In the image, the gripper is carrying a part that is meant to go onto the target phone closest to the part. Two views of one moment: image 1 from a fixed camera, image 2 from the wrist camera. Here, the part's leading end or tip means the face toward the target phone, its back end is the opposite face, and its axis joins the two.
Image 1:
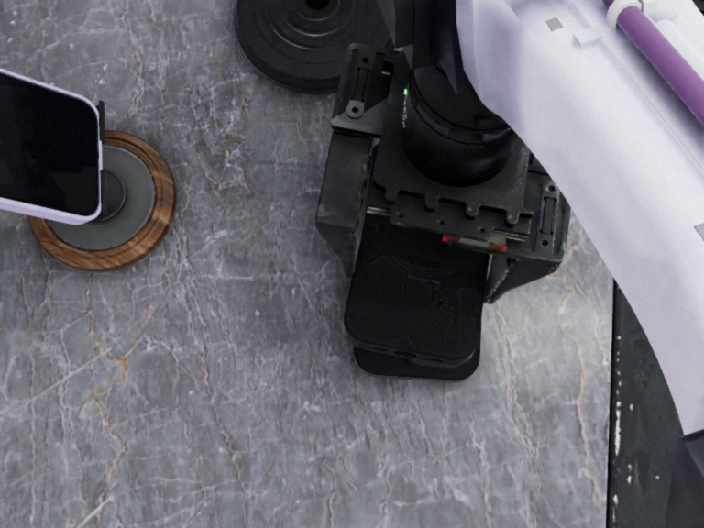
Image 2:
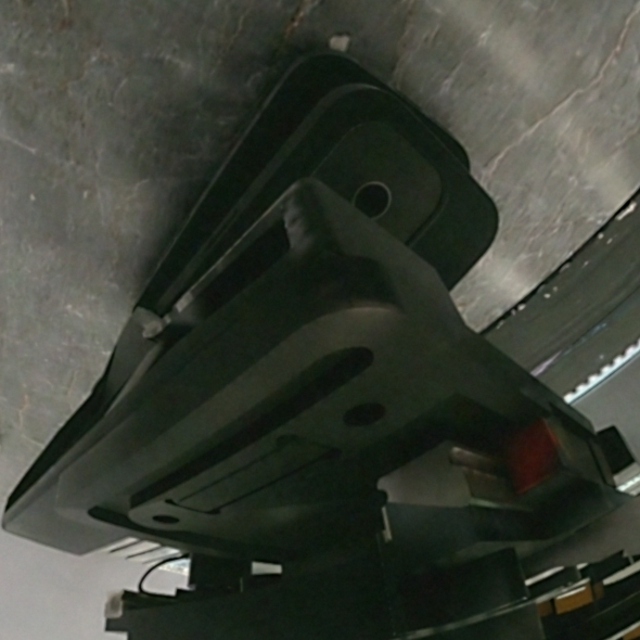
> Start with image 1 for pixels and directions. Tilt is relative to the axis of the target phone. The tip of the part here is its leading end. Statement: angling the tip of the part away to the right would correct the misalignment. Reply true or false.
true
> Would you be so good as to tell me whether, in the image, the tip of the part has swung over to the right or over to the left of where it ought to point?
It has swung 3° over to the left.
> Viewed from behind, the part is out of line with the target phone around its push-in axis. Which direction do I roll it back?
Counterclockwise
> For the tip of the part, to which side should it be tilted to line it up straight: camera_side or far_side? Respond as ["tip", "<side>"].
["tip", "far_side"]
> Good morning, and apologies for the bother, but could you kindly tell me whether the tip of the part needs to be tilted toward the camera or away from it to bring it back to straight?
Away
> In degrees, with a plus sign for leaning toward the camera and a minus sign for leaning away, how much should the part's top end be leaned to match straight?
+13°
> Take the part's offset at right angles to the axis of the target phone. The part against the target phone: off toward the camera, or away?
toward the camera
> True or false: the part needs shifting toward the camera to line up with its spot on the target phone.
False
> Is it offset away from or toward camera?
Toward
